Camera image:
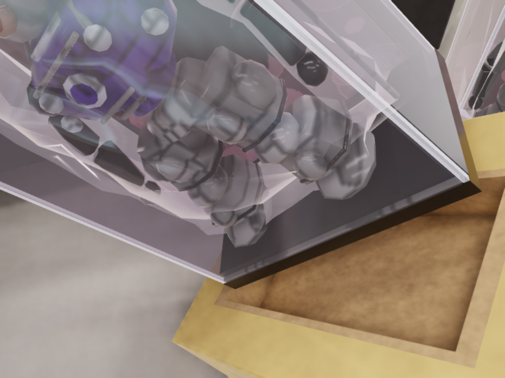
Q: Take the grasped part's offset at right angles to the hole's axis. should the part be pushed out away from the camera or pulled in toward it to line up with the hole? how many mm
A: pulled in toward the camera, 11.7 mm

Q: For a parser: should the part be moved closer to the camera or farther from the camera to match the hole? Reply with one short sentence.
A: It should be moved closer to the camera.

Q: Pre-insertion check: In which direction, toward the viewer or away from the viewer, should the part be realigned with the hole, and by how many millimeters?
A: Toward the viewer, 11.7 mm

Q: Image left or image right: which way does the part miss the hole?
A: Image right

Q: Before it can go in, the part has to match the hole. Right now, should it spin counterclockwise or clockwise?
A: clockwise

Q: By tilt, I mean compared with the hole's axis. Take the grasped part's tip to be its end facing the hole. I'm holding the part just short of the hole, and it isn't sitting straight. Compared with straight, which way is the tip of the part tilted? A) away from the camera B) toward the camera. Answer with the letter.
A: A

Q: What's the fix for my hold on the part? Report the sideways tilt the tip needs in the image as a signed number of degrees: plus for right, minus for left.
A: -10.1°
